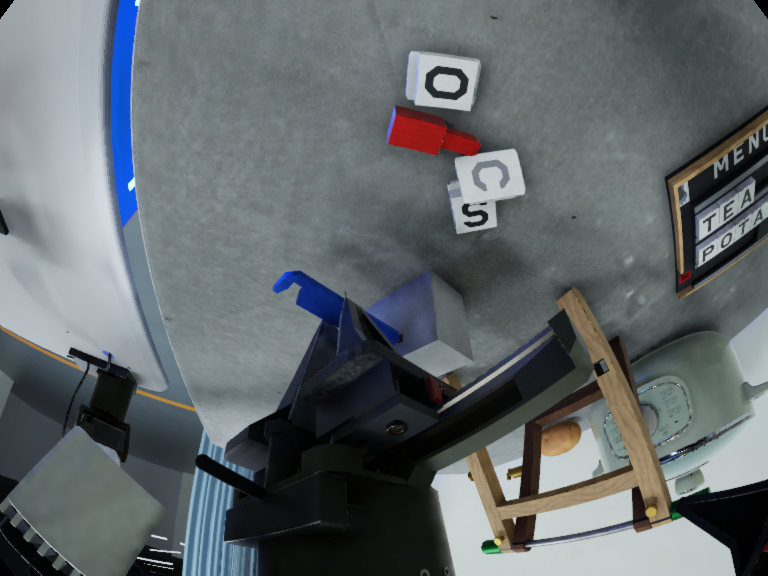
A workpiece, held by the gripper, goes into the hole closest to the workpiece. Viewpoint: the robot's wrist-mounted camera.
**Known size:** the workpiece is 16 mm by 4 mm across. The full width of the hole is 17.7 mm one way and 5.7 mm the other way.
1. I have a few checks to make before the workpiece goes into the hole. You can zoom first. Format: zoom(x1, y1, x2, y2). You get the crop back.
zoom(330, 280, 440, 390)
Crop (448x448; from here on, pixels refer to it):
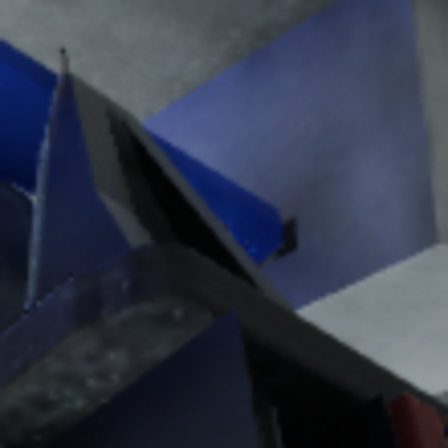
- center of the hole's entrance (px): (251, 255)
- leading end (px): (254, 256)
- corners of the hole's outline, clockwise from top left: (209, 260), (296, 216), (297, 249), (209, 292)
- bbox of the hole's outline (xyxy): [209, 216, 297, 292]
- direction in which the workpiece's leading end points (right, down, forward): [0.69, 0.48, 0.54]
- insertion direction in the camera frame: [0.70, 0.48, 0.54]
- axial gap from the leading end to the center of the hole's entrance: 2.6 mm
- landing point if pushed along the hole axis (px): (266, 263)
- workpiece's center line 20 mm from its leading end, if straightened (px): (153, 201)
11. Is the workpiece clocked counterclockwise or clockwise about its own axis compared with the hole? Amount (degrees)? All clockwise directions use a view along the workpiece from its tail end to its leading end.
counterclockwise, 12 deg
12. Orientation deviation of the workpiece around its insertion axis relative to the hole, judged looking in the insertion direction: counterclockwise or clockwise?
counterclockwise
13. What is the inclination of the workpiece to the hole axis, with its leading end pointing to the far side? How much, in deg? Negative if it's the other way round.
0
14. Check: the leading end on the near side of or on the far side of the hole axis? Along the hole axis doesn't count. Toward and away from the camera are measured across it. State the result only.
near side
